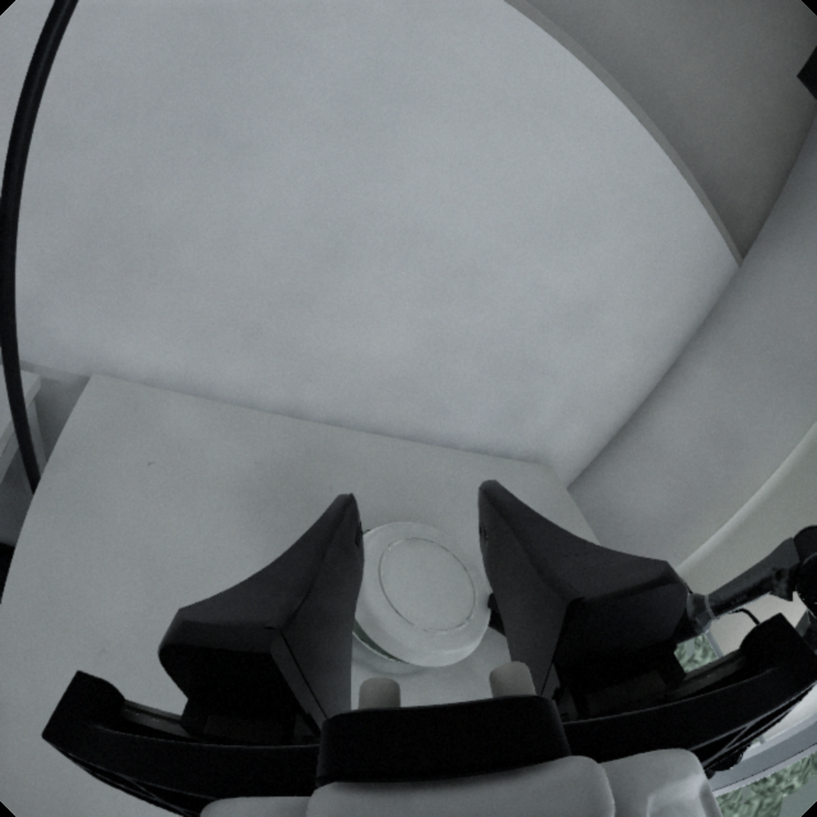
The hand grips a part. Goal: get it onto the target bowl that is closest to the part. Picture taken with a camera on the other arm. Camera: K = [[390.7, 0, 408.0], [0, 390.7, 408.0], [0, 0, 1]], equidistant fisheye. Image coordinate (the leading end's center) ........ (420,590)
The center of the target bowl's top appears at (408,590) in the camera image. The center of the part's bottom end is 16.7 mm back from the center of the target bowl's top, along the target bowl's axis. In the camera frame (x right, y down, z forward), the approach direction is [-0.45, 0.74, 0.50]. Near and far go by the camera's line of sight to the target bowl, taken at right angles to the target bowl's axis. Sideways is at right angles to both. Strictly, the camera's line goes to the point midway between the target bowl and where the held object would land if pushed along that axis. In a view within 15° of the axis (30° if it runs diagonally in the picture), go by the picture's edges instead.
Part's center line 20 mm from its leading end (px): (429,583)
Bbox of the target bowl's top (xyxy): [333, 526, 474, 664]
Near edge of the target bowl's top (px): (356,635)
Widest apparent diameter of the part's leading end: 160 px
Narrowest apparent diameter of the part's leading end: 122 px
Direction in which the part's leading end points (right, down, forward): [-0.47, 0.74, 0.49]
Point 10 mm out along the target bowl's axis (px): (412,587)
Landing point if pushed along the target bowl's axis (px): (413,597)
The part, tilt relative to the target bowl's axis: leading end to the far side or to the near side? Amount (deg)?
Near side, 1°
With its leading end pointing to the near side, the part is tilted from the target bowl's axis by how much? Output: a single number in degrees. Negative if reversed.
+1
